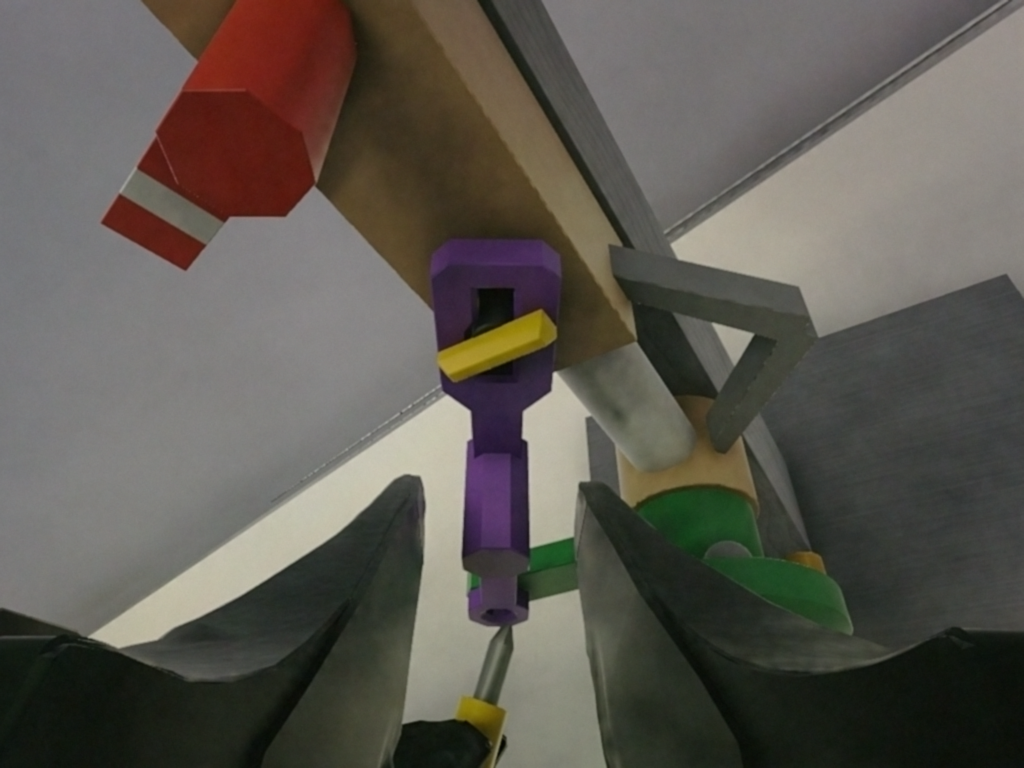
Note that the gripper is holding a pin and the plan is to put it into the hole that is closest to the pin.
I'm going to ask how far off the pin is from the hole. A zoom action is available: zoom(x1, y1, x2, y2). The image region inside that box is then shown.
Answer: zoom(430, 600, 590, 760)
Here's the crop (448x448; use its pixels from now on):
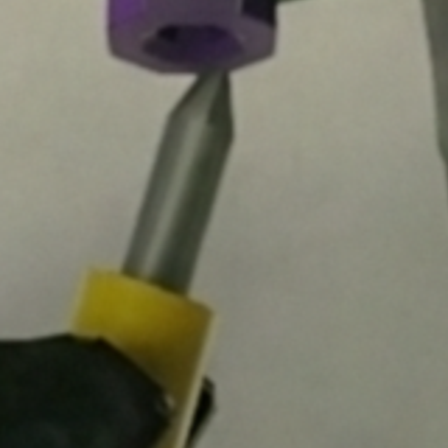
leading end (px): (218, 68)
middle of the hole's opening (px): (191, 43)
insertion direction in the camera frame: [-0.01, -0.76, 0.65]
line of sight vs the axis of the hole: 68 degrees
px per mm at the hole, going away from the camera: 3.7
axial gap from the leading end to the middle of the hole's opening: 2.3 mm
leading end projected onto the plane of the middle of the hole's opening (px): (218, 47)
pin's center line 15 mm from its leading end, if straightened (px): (219, 216)
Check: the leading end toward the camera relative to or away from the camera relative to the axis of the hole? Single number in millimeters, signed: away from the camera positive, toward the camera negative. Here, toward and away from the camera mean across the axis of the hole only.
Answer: 1.2
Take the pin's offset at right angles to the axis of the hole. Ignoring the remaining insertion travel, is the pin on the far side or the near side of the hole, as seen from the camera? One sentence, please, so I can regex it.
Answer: It is on the far side.
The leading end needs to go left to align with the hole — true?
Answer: yes
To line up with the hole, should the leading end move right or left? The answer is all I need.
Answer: left
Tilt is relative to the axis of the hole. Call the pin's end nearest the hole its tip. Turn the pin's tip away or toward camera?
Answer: away
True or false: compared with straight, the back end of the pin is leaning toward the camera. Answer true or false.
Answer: false
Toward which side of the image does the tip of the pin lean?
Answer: Right
